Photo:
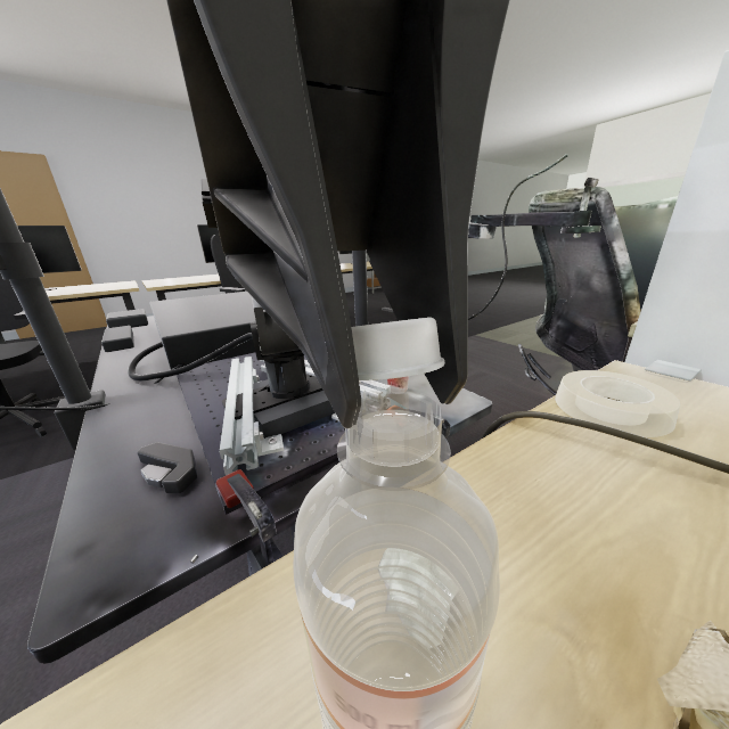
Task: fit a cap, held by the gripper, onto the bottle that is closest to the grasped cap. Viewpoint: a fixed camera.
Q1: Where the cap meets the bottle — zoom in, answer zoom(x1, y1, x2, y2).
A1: zoom(310, 320, 490, 500)
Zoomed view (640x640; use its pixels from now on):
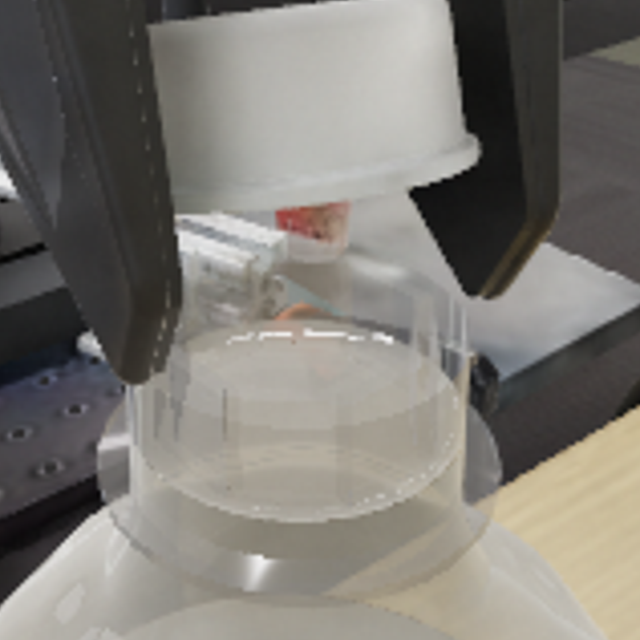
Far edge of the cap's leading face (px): (288, 149)
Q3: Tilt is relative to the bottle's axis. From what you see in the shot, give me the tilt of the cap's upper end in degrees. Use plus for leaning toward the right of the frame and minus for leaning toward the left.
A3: -6°
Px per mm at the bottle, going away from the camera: 7.1
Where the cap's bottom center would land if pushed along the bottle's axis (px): (283, 279)
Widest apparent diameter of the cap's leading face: 388 px
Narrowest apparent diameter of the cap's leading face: 59 px
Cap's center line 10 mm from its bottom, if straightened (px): (282, 47)
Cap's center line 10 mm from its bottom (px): (268, 42)
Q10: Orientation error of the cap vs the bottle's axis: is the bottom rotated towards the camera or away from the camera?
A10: Towards
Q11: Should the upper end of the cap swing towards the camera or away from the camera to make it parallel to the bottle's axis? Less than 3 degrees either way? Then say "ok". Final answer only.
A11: Towards
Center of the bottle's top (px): (295, 319)
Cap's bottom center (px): (283, 174)
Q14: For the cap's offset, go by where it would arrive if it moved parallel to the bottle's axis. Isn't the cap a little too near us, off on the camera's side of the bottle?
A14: No
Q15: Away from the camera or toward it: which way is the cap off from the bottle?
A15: away
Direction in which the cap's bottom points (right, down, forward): [0.12, 0.98, 0.12]
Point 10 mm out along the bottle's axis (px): (294, 195)
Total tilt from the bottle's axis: 16 degrees
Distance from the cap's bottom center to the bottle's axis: 6 mm
